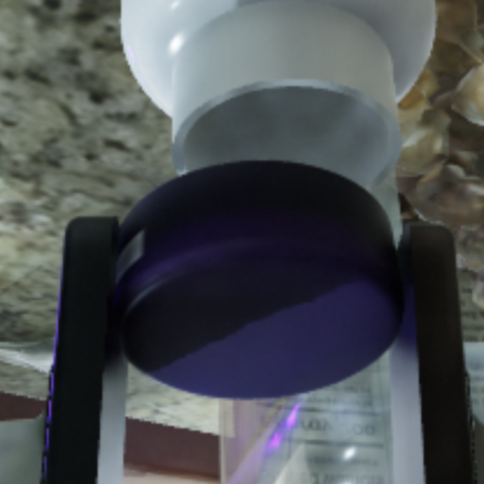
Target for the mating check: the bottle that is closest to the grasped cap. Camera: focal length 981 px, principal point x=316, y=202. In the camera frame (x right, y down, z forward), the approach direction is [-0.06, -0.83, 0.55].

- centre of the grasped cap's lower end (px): x=255, y=247
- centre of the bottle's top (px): x=287, y=154
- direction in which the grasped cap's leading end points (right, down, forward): [-0.08, -0.78, 0.62]
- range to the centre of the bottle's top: 14.6 cm
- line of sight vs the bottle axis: 54 degrees
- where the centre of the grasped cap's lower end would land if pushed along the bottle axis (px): x=253, y=175
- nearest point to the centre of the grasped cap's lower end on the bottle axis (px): x=292, y=227
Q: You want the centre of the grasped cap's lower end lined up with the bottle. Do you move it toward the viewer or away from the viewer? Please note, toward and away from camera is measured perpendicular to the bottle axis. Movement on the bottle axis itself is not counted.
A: toward
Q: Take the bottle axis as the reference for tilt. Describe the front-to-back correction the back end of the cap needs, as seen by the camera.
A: Leaning away from the camera
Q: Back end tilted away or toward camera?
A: toward
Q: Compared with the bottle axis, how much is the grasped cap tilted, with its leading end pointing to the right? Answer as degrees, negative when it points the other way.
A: -1
